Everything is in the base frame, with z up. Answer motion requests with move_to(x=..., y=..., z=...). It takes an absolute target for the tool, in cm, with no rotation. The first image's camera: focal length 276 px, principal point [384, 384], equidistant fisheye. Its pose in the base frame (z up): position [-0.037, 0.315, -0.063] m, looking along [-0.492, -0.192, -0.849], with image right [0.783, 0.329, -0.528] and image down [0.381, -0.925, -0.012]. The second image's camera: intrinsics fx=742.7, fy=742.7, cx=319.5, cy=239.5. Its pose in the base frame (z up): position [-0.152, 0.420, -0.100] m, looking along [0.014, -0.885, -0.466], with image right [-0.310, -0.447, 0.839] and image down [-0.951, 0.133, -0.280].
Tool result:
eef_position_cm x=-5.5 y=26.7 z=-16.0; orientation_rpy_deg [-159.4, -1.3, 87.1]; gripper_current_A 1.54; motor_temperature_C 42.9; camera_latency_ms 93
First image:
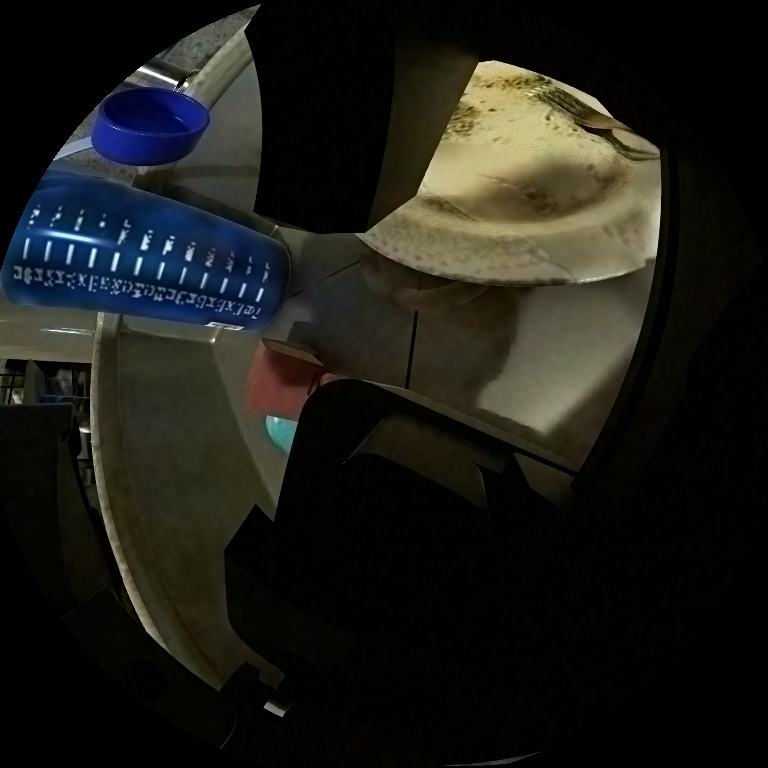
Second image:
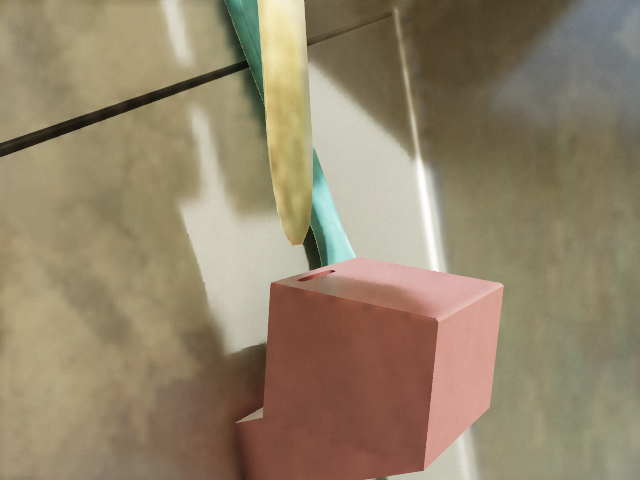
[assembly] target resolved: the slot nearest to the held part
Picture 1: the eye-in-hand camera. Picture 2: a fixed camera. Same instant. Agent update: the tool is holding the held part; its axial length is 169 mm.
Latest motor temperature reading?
42.9 C
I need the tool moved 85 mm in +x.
move_to(x=3.0, y=26.7, z=-16.0)
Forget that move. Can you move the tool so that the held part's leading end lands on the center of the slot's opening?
move_to(x=-6.3, y=26.0, z=-16.2)
